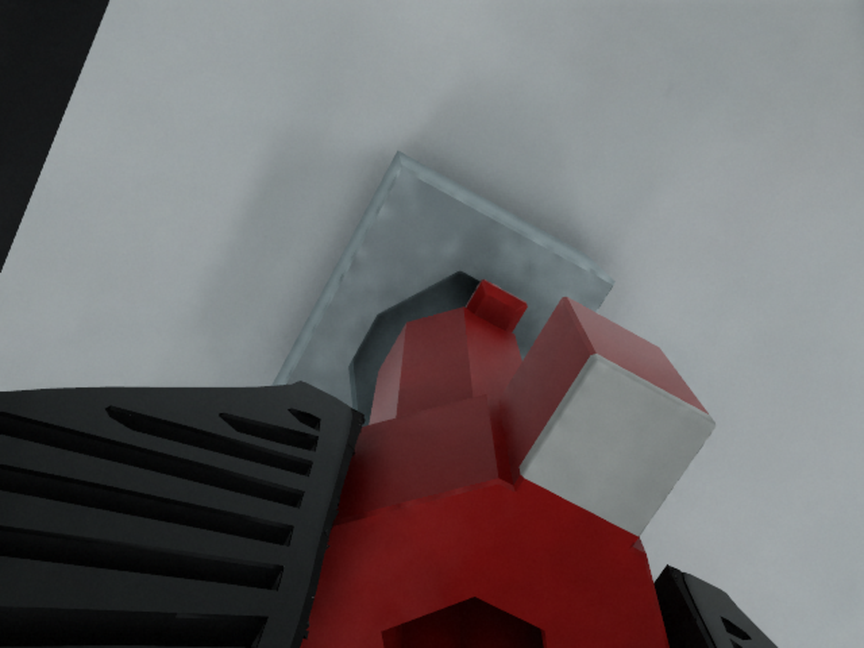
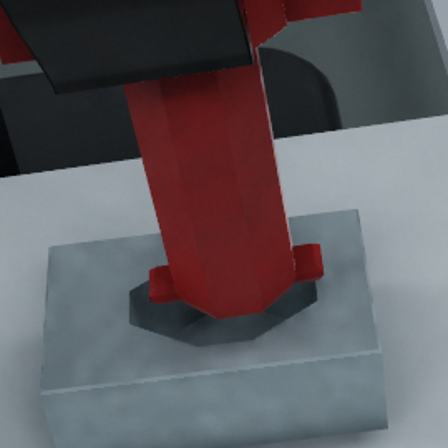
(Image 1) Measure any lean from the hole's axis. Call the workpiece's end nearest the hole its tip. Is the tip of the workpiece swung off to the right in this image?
Yes.

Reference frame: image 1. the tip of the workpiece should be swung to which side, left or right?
left

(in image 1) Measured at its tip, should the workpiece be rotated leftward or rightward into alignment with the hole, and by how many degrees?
Leftward, 4°

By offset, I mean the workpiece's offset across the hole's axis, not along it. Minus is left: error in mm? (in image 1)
3.4 mm

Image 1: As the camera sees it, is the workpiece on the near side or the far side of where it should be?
the near side

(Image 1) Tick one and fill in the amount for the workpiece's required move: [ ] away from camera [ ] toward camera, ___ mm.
Away from camera, 1.2 mm
